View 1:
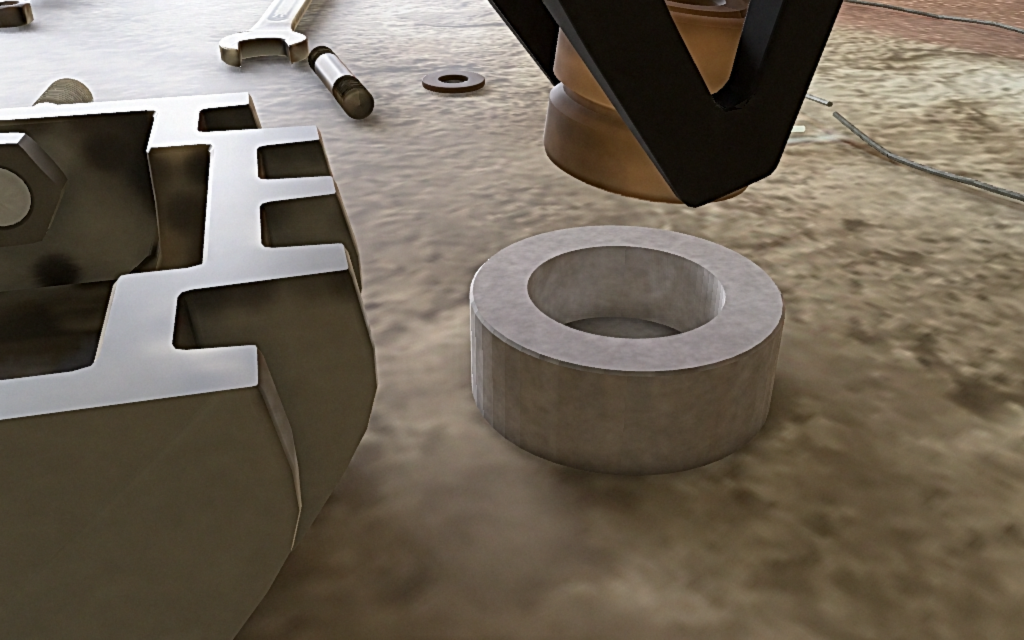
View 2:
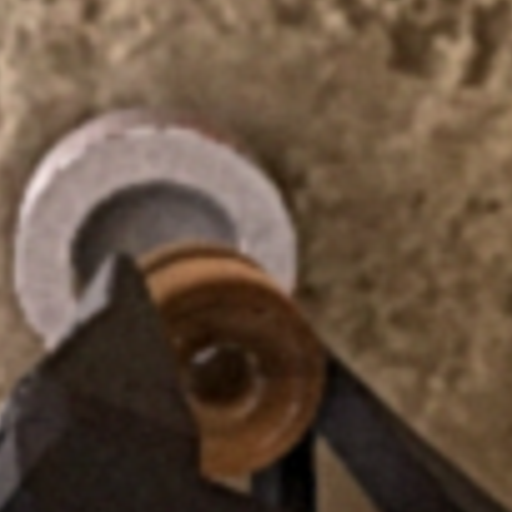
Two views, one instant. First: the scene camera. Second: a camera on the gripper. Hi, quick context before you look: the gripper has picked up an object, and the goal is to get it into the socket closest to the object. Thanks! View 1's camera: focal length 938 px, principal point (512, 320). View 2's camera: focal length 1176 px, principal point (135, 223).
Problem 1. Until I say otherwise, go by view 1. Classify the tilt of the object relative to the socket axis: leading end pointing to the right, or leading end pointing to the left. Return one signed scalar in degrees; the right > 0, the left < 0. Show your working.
Leading end at (645, 164)
20 mm back along its center line: (672, 37)
If it were straight, that would be at (655, 36)
The difference has a component of 16.9 px to the right
At about 6.82 px/mm, that's 16.9 / 6.82 = 2.5 mm
Its rear end leans asin(2.5 / 20) = 7° that way, so its leading end points to the left
Answer: -7
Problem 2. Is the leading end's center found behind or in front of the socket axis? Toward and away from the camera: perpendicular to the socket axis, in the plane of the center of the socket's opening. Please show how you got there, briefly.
View 1: leading end at (645, 164), socket at (625, 288)
View 2: leading end at (190, 329), socket at (157, 265)
Let g be the gap along the axis, d the offset away from view 1's camera, and s the offset to the right in view 1
s ≈ 1.9 mm
In view 1 it looks 19.8 mm out along the axis: 0.89 g + 0.46 d = 19.8
In view 2 it looks 12.1 mm out along the axis: 0.34 g - 0.87 d - 0.37 s = 12.1
Solving: g = 24.8 mm, d = -5.0 mm
Answer: In front
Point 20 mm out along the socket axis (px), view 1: (632, 181)
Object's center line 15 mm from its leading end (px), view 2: (207, 358)
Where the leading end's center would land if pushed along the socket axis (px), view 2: (178, 280)
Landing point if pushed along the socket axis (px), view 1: (635, 302)
